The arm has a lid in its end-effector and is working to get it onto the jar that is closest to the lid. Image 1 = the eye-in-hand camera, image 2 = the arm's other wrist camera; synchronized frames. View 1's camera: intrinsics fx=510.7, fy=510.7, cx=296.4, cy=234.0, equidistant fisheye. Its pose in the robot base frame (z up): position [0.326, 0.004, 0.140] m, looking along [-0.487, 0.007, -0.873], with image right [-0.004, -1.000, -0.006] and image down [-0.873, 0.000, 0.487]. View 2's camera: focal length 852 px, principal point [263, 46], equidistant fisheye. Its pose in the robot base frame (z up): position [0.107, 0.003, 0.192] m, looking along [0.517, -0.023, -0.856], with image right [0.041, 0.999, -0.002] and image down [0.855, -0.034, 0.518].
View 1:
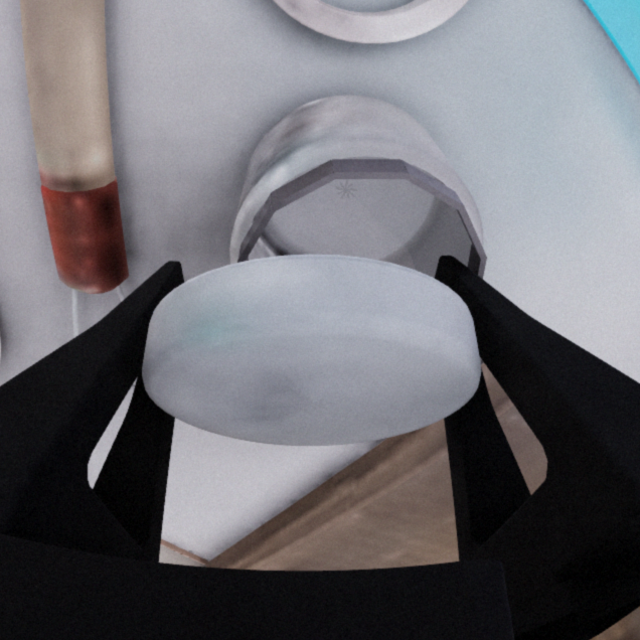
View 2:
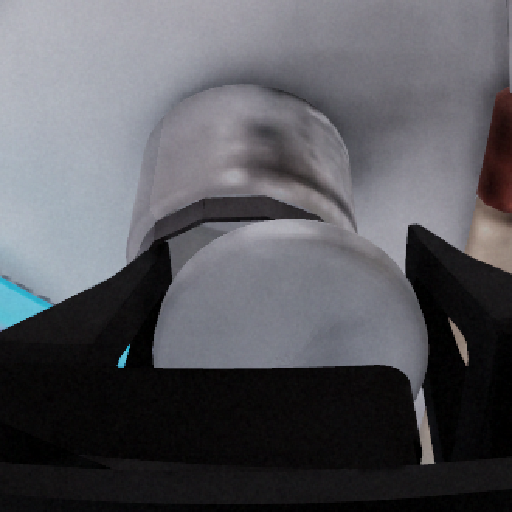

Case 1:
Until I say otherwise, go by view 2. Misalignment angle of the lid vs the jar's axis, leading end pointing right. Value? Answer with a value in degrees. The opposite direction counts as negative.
0.6
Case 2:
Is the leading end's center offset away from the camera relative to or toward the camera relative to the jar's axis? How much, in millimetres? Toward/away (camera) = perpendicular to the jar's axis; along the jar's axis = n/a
3 mm toward
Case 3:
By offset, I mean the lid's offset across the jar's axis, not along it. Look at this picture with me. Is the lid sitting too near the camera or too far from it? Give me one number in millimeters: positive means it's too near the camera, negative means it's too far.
+3 mm
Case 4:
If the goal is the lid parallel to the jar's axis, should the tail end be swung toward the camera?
No
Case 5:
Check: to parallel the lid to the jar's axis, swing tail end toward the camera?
No
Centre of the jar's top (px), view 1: [363, 288]
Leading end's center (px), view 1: [311, 350]
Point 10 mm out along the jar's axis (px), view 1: [369, 317]
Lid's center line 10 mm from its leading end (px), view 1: [311, 400]
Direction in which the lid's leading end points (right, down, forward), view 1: [0.01, -0.78, 0.63]
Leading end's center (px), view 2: [290, 341]
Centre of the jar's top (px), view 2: [242, 295]
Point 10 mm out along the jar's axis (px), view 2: [241, 326]
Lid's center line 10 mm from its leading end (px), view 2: [291, 363]
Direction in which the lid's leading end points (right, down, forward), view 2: [0.01, -0.16, 0.99]
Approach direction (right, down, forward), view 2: [0.00, -0.52, 0.86]
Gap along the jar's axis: 17 mm
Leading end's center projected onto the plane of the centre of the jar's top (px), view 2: [288, 287]
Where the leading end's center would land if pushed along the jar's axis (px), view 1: [310, 298]
